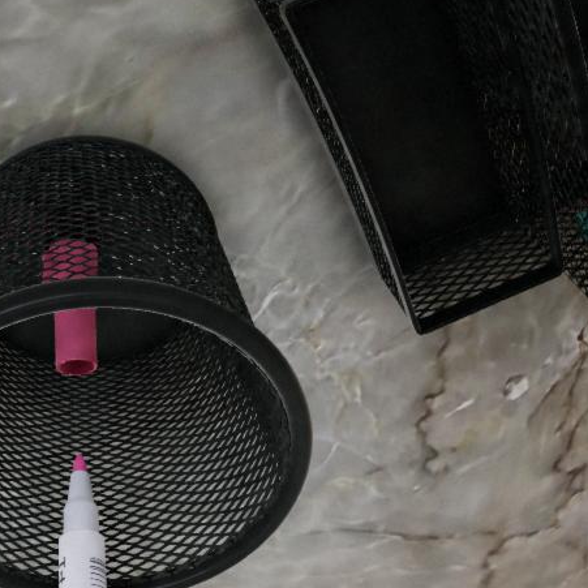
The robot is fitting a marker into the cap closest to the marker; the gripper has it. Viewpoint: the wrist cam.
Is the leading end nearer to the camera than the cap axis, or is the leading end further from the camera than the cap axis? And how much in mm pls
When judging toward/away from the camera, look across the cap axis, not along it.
Further, 2 mm
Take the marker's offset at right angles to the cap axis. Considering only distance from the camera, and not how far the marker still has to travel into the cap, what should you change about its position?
Move it closer to the camera
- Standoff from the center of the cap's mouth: 23 mm
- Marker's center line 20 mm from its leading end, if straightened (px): [81, 532]
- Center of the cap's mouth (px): [76, 367]
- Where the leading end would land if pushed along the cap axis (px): [76, 369]
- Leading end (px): [79, 454]
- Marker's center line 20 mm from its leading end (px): [81, 524]
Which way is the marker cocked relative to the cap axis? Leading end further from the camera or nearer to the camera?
Further
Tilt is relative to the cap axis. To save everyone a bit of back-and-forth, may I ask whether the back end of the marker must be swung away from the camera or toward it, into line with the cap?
Away
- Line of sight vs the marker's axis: 56 deg
